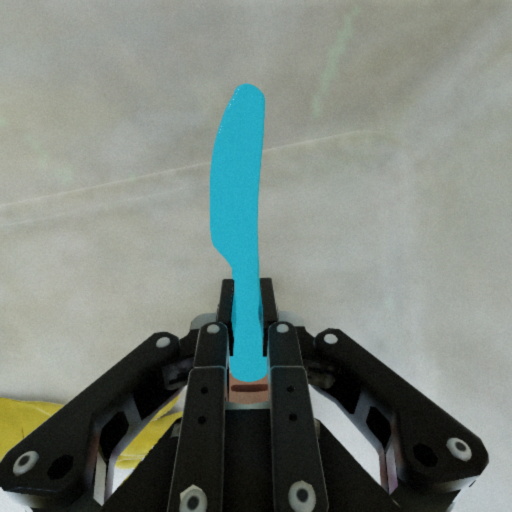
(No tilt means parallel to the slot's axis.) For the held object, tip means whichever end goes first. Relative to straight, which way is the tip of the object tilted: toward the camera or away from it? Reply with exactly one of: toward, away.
away
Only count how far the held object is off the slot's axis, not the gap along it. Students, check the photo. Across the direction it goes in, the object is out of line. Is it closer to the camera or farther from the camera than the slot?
Farther
